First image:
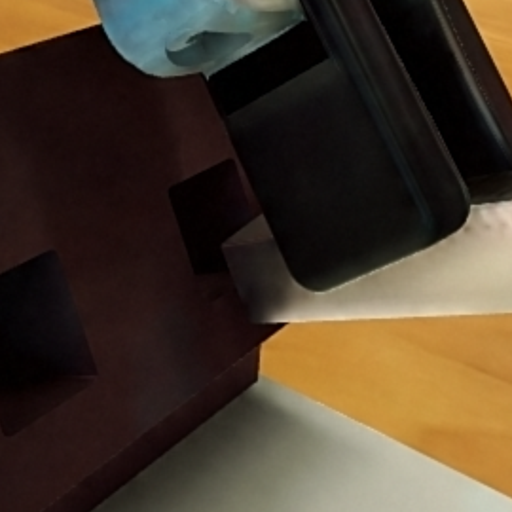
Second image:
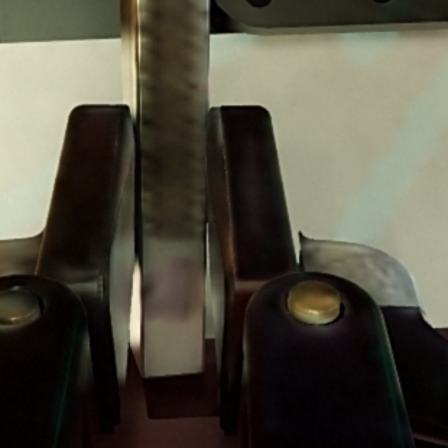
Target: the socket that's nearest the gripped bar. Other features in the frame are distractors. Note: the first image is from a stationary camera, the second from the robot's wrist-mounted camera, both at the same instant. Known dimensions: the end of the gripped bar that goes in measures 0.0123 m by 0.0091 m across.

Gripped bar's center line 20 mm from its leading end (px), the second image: x=165, y=230
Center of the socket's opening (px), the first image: x=219, y=228
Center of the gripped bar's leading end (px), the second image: x=166, y=361
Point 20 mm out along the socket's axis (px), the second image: x=187, y=256
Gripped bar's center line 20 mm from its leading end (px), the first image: x=379, y=255
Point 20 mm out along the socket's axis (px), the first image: x=342, y=212
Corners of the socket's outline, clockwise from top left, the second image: x=140, y=366, x=222, y=362, x=238, y=415, x=148, y=420
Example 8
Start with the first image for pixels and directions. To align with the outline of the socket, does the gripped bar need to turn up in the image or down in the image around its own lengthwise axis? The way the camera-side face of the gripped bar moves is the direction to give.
Up
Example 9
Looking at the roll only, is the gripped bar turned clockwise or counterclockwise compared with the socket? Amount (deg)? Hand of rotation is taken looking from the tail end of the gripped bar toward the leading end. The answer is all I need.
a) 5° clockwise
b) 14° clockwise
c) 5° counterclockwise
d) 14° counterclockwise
c
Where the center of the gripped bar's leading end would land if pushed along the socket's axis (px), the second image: x=166, y=369
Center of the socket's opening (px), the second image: x=187, y=389
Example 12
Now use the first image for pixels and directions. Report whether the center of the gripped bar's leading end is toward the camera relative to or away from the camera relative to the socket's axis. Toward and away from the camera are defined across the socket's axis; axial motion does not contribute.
Away
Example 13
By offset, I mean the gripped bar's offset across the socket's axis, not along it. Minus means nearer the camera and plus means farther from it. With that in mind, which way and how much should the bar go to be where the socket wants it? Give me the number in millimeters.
-4.3 mm
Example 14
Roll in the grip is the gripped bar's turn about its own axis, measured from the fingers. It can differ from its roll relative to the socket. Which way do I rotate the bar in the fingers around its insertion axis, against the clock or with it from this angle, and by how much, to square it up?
With the clock, 11°
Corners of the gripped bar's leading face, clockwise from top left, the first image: x=215, y=245, x=260, y=210, x=291, y=288, x=249, y=326
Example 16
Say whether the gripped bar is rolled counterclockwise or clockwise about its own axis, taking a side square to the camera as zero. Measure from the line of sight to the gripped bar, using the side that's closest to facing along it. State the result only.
Counterclockwise
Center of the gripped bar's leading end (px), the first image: x=255, y=267
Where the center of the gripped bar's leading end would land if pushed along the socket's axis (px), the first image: x=247, y=268
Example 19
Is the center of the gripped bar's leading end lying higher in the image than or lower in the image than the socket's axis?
Lower
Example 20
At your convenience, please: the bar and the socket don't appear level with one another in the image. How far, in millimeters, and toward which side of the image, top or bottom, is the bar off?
Toward the bottom, 5.2 mm
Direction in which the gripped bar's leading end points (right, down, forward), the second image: [0.00, 0.90, 0.44]
